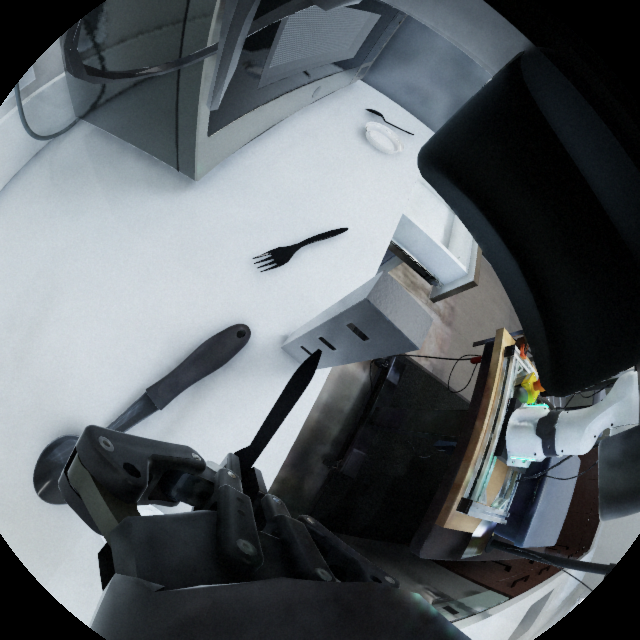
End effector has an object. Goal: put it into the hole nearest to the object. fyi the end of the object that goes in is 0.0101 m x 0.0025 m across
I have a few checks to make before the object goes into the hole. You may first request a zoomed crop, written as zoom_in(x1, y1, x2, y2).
zoom_in(260, 300, 360, 400)
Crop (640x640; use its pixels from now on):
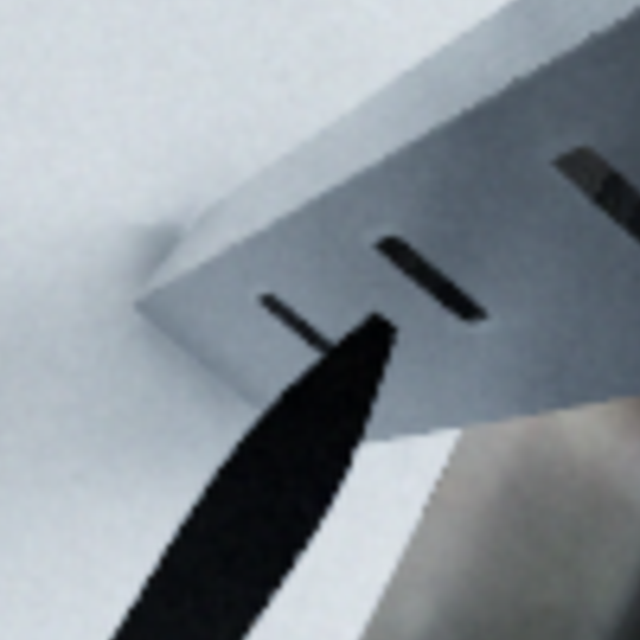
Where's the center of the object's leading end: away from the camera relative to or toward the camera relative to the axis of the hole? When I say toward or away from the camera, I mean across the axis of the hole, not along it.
away
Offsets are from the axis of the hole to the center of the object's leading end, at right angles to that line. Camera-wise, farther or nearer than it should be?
Farther
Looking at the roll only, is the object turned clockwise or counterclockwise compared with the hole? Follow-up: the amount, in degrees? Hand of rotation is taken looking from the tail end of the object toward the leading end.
Can't tell exactly from this view: probably between 2° counterclockwise and 38° counterclockwise. I'd look again from closer, or from another side.
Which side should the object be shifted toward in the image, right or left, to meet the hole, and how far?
Right, 1.7 mm
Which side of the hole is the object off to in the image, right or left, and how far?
Left, 1.7 mm
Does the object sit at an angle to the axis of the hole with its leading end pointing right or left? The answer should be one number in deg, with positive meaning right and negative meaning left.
-3
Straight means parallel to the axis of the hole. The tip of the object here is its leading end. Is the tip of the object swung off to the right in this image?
No.
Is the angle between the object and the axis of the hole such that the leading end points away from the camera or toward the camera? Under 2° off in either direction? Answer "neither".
away
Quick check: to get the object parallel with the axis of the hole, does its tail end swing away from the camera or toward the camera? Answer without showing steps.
away
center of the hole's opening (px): (431, 280)
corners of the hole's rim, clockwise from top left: (370, 244), (394, 233), (493, 317), (465, 325)
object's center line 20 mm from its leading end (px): (303, 448)
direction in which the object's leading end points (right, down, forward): [0.46, -0.66, 0.59]
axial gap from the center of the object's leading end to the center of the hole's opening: 5.1 mm
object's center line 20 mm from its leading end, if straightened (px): (289, 453)
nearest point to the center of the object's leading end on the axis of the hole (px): (407, 314)
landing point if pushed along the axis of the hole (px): (407, 289)
